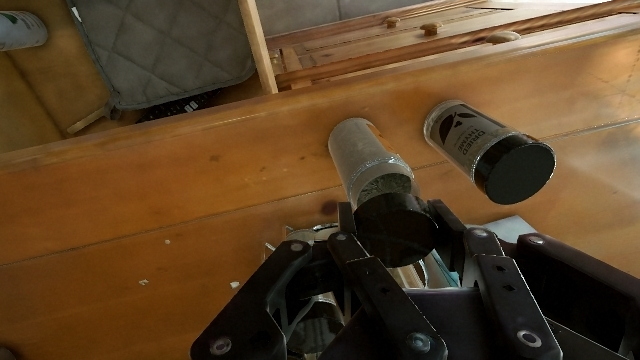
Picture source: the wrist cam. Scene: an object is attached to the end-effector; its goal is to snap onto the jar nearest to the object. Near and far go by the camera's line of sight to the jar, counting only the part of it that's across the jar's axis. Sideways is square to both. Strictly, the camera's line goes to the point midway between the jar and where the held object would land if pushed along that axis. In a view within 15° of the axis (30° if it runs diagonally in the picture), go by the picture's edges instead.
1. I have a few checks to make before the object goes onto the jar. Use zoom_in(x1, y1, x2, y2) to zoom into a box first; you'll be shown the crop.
zoom_in(340, 150, 490, 300)
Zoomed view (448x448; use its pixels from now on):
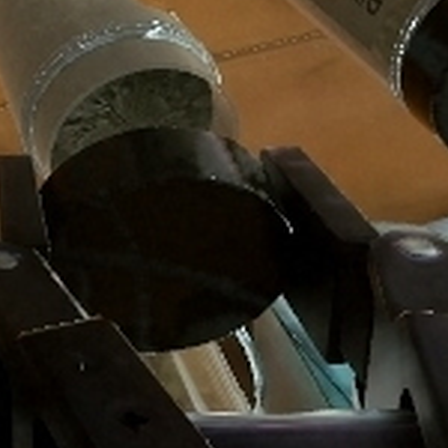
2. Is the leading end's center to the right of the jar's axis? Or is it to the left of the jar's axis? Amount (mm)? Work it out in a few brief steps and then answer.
Leading end at [150, 220], jar at [143, 151]
Gap along the axis ≈ 18.8 mm
Pushed straight on, it lands at [118, 160]
Its miss has a component of 26.4 px to the left
Scale that way ≈ 5.09 px/mm
Offset = 26.4 / 5.09 = 5.2 mm
Answer: 5.2 mm left
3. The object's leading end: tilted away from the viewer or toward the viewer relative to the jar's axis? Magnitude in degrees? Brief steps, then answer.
Leading end at [150, 220]
10 mm back along its center line: [161, 262]
If it were straight, that would be at [170, 257]
The difference has a component of 0.1 px away from the viewer
At about 4.13 px/mm, that's 0.1 / 4.13 = 0.0 mm
Its tail end leans asin(0.0 / 10) = 0° that way
Answer: 0°
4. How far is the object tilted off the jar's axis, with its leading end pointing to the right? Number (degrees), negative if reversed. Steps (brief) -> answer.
Leading end at [150, 220]
10 mm back along its center line: [161, 262]
If it were straight, that would be at [170, 257]
The difference has a component of 10.5 px to the left
At about 5.88 px/mm, that's 10.5 / 5.88 = 1.8 mm
Its tail end leans asin(1.8 / 10) = 10° that way, so its leading end points to the right
Answer: 10
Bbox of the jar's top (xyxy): [44, 63, 240, 229]
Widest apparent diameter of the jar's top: 205 px
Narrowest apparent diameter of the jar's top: 155 px
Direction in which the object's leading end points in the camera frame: [0.01, -0.59, 0.81]
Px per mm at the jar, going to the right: 5.1
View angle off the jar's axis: 41°
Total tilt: 10°
